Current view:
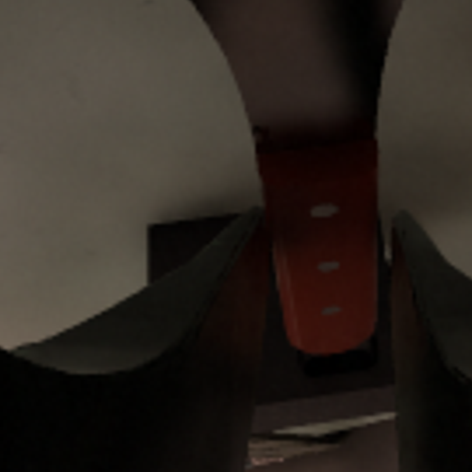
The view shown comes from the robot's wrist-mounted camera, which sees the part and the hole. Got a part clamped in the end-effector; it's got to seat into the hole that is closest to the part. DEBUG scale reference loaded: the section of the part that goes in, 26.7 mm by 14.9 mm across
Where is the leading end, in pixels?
(330, 330)

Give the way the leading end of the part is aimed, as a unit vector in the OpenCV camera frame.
[-0.01, 0.49, 0.87]

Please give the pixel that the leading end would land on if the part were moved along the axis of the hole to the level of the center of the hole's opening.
(334, 358)

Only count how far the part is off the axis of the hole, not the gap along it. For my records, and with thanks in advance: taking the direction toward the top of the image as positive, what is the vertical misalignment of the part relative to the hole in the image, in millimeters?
-3 mm

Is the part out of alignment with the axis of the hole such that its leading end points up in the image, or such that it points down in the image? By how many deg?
down, 0.8°

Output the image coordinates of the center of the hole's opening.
(337, 349)

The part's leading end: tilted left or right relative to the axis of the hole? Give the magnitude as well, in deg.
left, 0.5°

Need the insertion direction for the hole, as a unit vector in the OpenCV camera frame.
[0.00, 0.48, 0.88]
